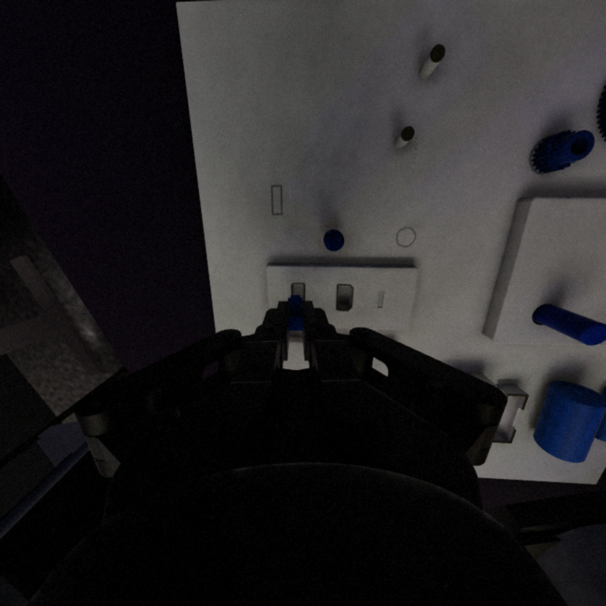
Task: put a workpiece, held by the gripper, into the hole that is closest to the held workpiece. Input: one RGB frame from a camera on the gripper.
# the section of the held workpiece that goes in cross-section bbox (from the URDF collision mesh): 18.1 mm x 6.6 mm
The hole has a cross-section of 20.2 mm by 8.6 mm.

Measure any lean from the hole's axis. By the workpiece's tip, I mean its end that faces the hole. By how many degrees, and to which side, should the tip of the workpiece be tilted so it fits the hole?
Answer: 6° to the right

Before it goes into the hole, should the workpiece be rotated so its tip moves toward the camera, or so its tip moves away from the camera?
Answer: It should be rotated so its tip moves away from the camera.

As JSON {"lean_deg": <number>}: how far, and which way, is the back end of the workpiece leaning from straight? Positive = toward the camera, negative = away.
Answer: {"lean_deg": -3}
